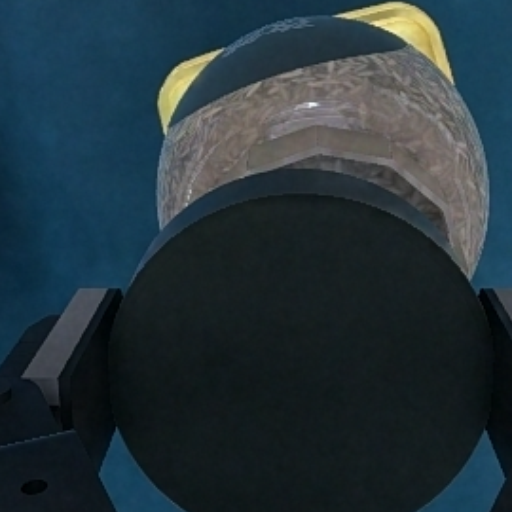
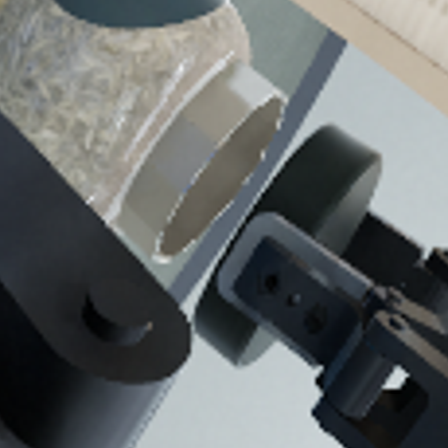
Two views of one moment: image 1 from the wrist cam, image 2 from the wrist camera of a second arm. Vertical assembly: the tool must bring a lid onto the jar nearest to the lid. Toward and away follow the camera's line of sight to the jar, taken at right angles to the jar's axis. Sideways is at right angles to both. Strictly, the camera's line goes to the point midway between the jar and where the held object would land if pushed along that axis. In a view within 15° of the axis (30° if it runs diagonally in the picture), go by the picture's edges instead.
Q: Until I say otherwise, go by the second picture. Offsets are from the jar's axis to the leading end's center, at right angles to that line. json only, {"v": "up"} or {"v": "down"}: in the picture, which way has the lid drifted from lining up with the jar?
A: {"v": "down"}
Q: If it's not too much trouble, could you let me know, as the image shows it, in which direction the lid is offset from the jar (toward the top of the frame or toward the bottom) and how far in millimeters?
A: Toward the bottom of the frame, 2.3 mm
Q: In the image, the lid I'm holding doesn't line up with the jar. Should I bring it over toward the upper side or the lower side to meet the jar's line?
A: upper
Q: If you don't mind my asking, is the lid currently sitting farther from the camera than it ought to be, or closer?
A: closer
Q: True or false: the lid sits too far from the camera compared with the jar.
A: False
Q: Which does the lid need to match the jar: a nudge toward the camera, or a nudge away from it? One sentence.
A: It needs a nudge away from the camera.
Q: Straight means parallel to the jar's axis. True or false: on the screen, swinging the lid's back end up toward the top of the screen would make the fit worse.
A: True
